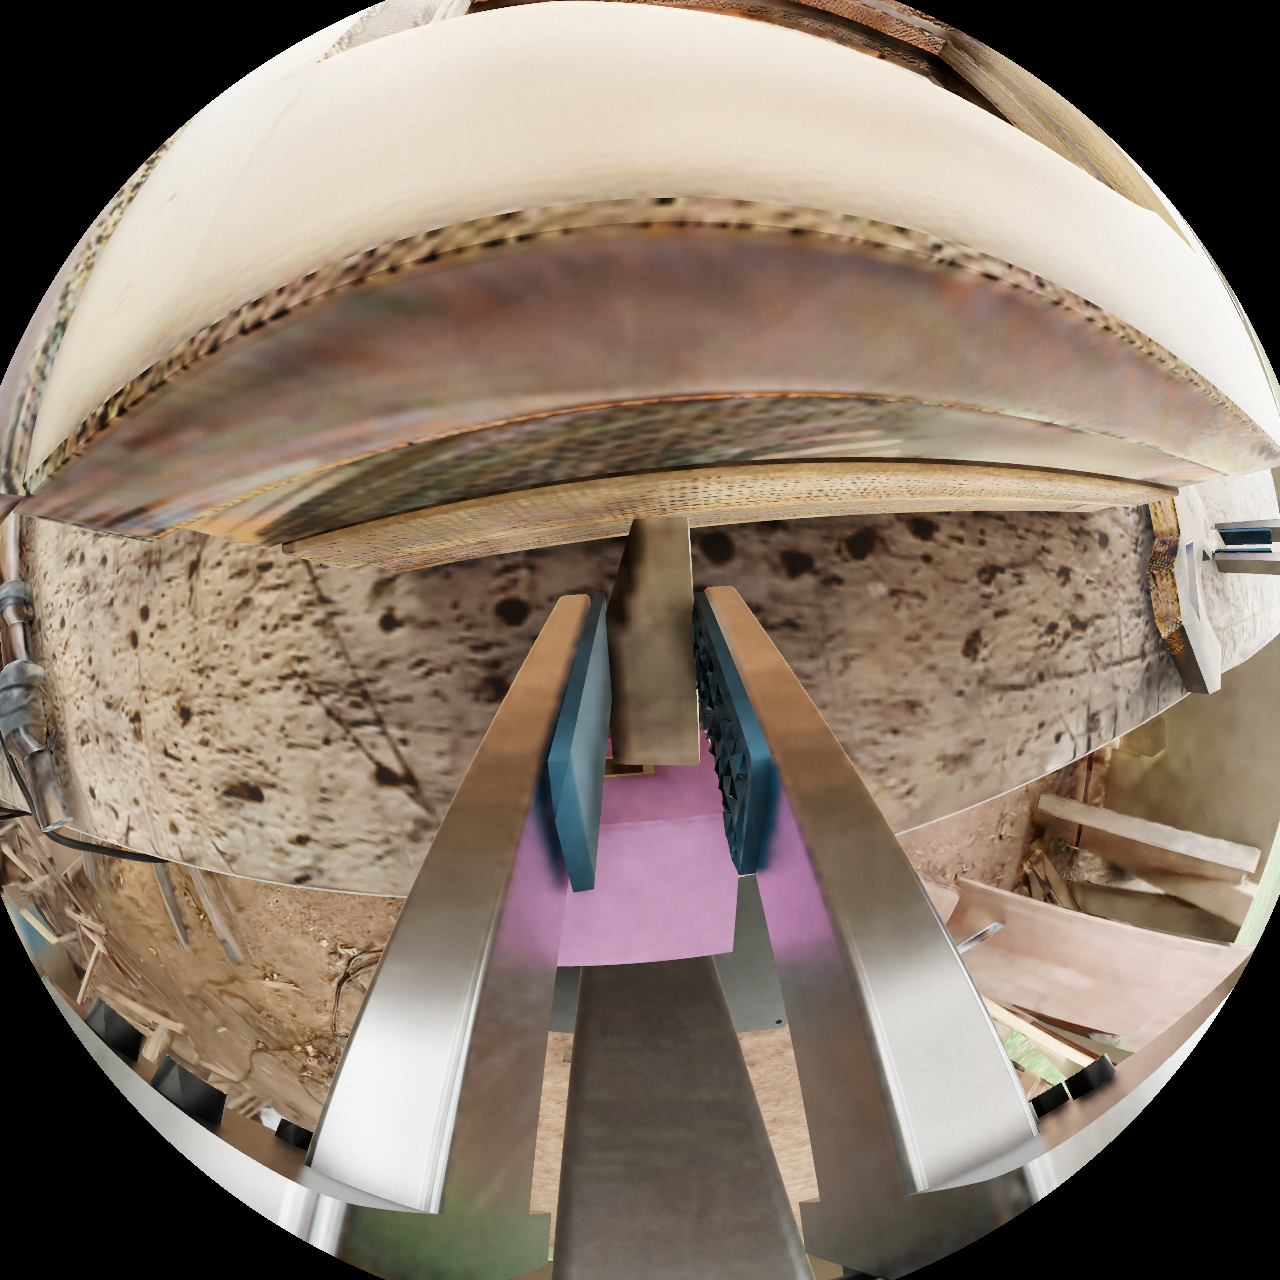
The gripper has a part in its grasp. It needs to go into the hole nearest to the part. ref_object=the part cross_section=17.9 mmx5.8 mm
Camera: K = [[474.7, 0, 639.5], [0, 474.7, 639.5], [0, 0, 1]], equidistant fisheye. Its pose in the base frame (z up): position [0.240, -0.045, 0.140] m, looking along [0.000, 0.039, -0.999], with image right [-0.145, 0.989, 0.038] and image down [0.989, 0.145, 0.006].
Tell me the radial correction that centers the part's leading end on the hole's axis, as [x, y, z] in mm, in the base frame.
[1.1, -12.9, -7.1]

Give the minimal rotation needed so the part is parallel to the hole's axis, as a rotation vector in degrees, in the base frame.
[0, 1, 0]

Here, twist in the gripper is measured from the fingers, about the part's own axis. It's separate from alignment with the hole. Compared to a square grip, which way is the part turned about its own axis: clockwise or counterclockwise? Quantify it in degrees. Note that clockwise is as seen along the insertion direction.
clockwise, 8°

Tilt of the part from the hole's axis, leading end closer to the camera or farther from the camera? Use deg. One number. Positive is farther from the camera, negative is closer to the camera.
-1

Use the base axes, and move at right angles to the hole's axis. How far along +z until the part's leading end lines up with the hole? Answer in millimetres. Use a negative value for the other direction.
-7

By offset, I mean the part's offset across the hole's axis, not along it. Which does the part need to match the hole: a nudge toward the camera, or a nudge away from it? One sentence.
It needs a nudge away from the camera.

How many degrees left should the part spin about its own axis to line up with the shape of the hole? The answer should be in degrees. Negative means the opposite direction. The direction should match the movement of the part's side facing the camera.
-11

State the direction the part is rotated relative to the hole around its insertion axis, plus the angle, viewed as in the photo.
clockwise, 11°

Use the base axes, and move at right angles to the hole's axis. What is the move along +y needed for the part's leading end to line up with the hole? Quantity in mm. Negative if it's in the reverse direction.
-13

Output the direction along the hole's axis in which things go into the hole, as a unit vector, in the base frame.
[0.95, 0.22, -0.24]
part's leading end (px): (657, 758)
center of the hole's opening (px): (600, 767)
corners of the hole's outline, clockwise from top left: (559, 762), (641, 756), (643, 772), (556, 778)
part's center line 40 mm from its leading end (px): (646, 568)
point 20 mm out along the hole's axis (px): (591, 686)
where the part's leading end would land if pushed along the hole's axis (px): (658, 779)
